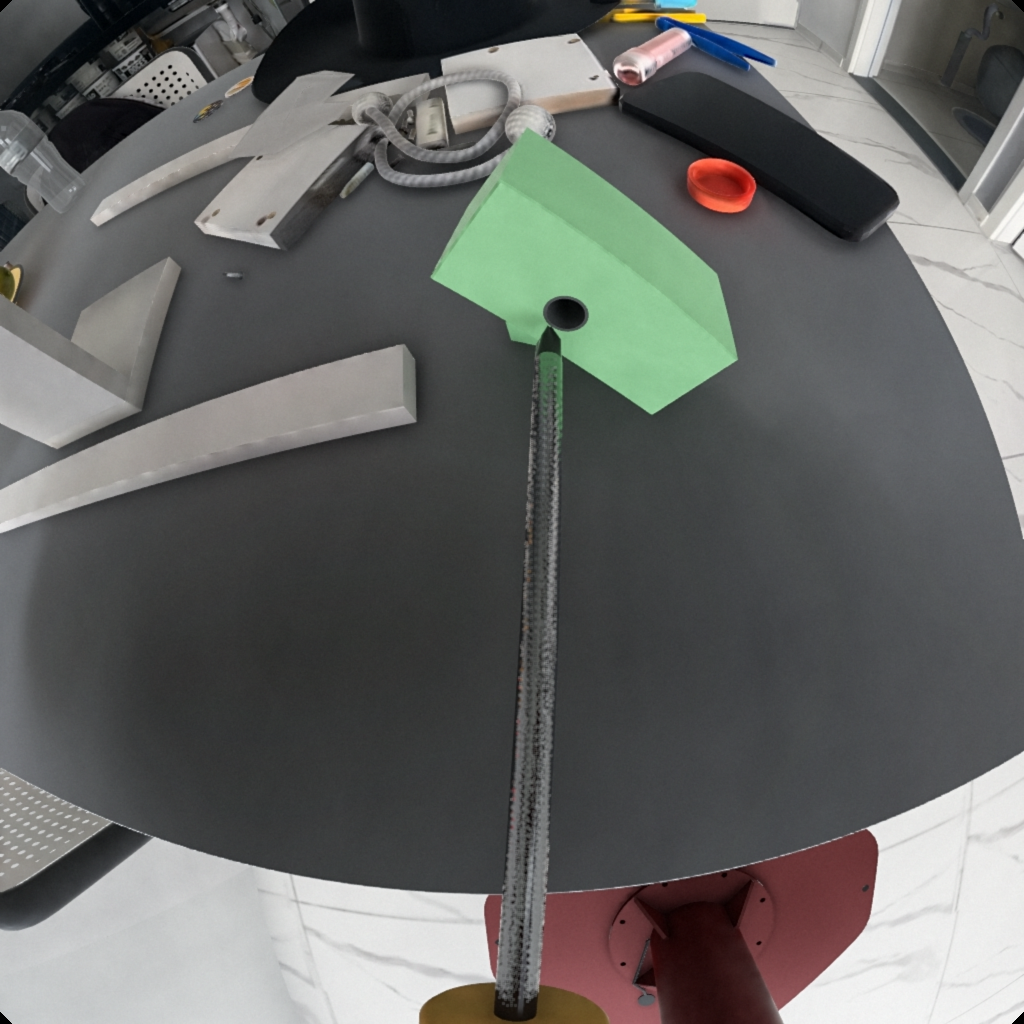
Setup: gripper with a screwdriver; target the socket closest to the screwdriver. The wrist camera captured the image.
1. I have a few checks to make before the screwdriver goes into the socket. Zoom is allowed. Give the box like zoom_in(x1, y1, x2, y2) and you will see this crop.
zoom_in(440, 270, 610, 440)
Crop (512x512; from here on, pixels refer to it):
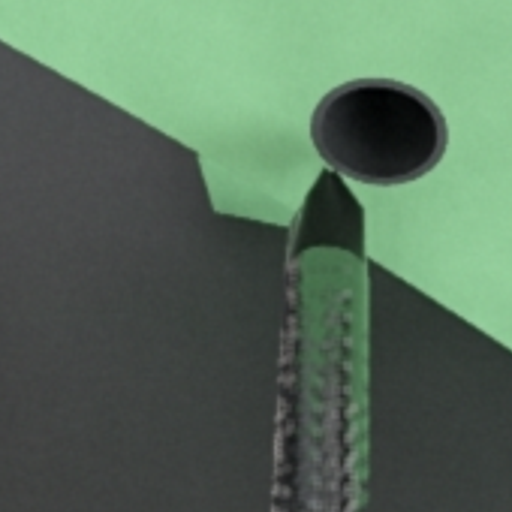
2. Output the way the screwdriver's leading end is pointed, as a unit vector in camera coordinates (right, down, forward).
[0.06, -0.86, 0.50]
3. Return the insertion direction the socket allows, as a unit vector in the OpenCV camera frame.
[0.16, -0.86, 0.48]
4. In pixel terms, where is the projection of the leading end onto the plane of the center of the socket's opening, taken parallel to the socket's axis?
x=331, y=152
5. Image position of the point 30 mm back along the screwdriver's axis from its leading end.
x=320, y=468
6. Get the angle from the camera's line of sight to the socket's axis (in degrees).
37 deg
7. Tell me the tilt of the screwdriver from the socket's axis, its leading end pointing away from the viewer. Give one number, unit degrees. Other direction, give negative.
1
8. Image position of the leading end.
x=327, y=174
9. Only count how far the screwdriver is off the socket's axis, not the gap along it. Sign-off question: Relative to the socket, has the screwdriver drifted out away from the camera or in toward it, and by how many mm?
Out away from the camera, 2.7 mm
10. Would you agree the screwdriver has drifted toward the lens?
No
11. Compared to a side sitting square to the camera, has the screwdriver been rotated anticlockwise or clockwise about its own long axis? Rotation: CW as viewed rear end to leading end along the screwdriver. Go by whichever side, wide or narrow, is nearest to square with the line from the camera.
Clockwise
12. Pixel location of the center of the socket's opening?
x=378, y=132
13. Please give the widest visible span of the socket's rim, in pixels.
117 px
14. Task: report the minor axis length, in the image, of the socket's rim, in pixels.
90 px
